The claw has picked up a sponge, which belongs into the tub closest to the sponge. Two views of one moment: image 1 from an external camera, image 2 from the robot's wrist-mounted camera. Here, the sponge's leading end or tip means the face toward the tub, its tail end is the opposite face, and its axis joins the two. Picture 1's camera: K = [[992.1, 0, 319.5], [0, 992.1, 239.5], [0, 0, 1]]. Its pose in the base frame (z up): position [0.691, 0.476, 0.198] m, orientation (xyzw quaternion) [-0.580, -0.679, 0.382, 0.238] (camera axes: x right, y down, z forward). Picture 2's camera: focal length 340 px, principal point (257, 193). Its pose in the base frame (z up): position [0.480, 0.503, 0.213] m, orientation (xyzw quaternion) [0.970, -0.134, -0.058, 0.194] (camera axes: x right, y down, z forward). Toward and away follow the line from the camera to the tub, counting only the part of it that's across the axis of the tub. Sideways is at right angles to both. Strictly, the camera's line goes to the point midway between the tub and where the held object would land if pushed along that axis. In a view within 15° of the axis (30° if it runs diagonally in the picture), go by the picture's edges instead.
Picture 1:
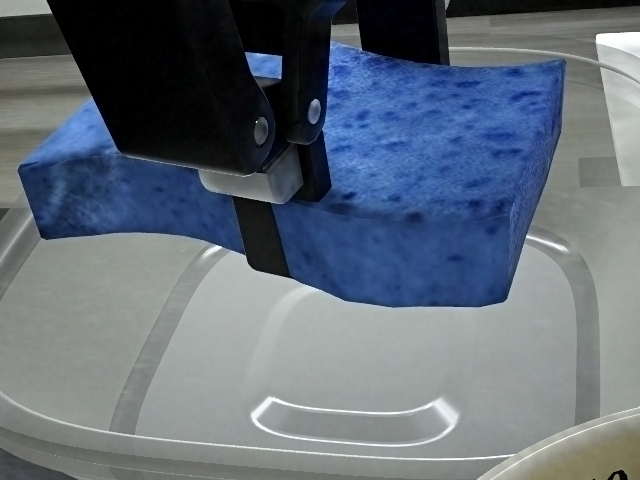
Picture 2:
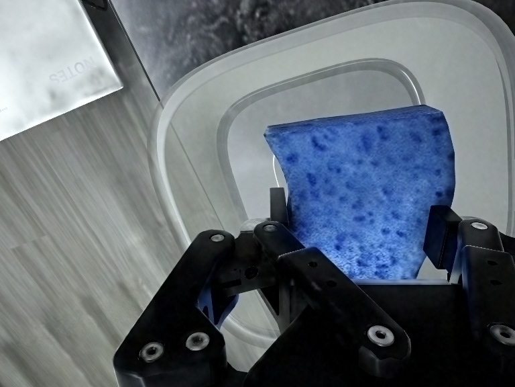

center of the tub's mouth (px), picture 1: (342, 200)
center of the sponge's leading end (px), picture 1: (308, 188)
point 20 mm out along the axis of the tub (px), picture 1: (333, 132)
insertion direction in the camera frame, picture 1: [0.12, 0.79, 0.60]
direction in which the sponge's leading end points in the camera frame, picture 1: [0.13, 0.80, 0.59]
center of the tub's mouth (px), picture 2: (340, 211)
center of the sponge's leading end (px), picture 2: (346, 228)
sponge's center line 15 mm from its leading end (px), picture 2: (351, 244)
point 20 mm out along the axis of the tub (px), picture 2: (347, 230)
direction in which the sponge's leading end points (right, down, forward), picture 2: [0.06, -0.40, 0.91]
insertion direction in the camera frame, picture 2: [0.06, -0.39, 0.92]
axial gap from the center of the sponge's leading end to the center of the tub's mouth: 4.1 mm
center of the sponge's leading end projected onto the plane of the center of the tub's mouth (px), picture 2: (344, 224)
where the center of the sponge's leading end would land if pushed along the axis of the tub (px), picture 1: (310, 201)
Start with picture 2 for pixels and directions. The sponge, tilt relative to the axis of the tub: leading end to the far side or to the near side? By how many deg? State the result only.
1° to the near side
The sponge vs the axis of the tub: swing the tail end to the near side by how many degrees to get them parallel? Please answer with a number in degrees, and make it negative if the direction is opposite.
+1
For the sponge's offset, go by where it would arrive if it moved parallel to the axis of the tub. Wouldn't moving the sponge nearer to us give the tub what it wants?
Yes
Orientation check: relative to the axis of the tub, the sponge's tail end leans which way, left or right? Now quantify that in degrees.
1° left
